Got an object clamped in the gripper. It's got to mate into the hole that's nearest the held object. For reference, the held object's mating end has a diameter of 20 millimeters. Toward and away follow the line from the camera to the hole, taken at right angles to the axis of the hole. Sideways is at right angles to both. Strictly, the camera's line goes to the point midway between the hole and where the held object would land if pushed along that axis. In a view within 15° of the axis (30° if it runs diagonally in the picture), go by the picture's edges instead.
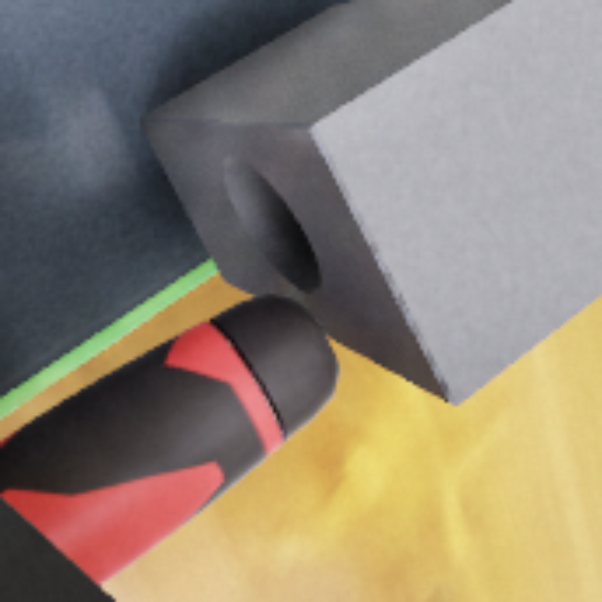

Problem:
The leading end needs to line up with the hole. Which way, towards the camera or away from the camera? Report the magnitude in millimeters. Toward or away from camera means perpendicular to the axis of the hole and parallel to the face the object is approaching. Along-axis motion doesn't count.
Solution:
away, 8 mm
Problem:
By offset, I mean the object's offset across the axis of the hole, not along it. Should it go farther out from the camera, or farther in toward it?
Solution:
Farther out from the camera, 8 mm.
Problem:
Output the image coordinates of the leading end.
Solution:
(318, 329)
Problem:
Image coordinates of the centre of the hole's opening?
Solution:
(269, 224)
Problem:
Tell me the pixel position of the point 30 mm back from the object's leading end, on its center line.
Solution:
(129, 455)
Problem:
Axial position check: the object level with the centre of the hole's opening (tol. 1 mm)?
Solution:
no
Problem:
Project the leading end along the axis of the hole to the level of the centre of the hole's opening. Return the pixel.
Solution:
(348, 308)
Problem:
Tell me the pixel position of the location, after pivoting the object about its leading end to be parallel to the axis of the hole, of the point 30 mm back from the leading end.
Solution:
(132, 460)
